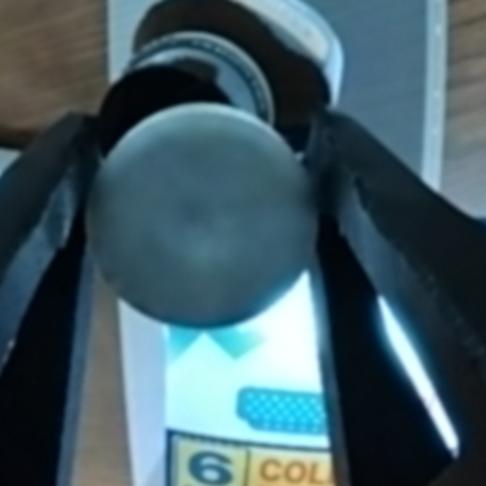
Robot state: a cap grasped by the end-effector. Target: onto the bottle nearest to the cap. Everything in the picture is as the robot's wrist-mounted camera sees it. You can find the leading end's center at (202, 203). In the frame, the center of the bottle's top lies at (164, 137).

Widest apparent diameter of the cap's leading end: 204 px
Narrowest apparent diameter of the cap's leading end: 193 px
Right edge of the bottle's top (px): (240, 143)
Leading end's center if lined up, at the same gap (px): (145, 154)
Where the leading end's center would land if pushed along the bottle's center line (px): (216, 182)
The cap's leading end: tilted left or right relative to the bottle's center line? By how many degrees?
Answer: Left, 14°
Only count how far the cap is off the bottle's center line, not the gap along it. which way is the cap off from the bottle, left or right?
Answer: right
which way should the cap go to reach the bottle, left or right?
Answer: left
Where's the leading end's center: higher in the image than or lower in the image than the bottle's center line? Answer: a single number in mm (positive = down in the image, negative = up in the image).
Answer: 7
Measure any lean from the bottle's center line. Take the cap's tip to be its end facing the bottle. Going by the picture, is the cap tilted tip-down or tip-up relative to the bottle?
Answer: tip-down
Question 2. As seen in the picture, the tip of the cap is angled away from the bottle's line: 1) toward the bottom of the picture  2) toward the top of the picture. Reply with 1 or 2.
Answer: 1
